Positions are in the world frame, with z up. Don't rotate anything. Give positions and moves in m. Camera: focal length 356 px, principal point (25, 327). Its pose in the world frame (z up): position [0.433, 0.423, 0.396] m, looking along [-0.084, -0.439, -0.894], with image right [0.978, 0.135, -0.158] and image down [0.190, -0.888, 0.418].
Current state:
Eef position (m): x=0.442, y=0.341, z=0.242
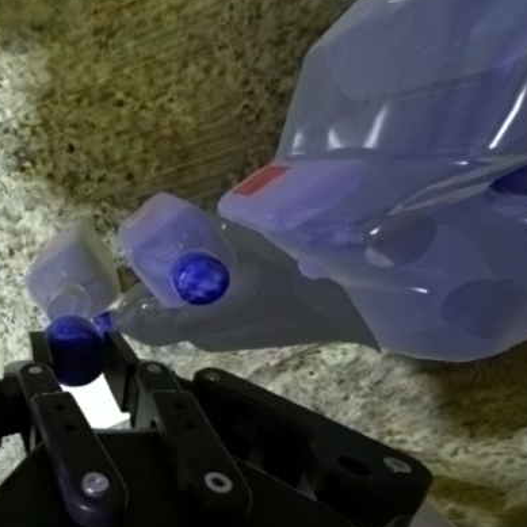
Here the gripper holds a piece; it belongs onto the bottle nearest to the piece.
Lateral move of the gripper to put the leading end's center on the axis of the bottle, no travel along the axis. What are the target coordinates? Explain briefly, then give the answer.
Now at x=0.442, y=0.341, z=0.242
Move by x=-0.003, y=-0.008, z=0.000
x: 0.442 - 0.003 = 0.439
y: 0.341 - 0.008 = 0.333
z: 0.242 + 0.000 = 0.242
So: x=0.439, y=0.333, z=0.242
